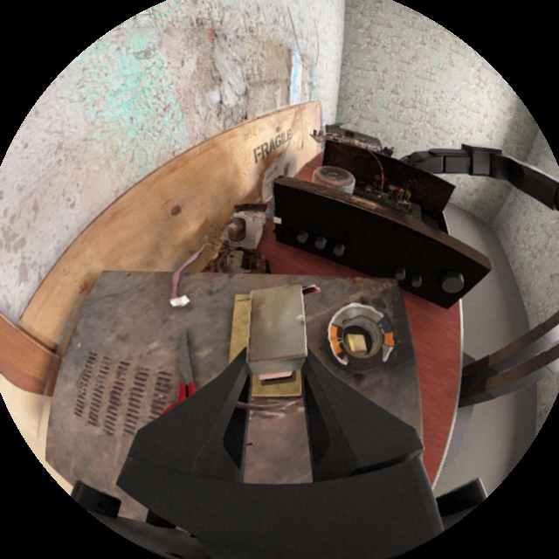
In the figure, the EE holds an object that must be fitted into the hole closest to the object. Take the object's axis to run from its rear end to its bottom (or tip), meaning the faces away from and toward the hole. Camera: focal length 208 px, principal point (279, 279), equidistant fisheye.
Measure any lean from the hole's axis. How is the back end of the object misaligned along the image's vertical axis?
Tilted up
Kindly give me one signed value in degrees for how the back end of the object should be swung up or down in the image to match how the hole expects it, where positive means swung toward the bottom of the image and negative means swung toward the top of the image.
+2°
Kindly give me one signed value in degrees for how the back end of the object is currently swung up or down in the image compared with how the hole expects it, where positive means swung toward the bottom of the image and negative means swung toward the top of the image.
-2°
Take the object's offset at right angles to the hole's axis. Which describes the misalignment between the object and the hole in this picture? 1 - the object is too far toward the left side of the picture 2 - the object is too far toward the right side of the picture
1
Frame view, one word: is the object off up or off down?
down
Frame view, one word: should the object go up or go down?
up
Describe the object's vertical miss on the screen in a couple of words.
Too far down
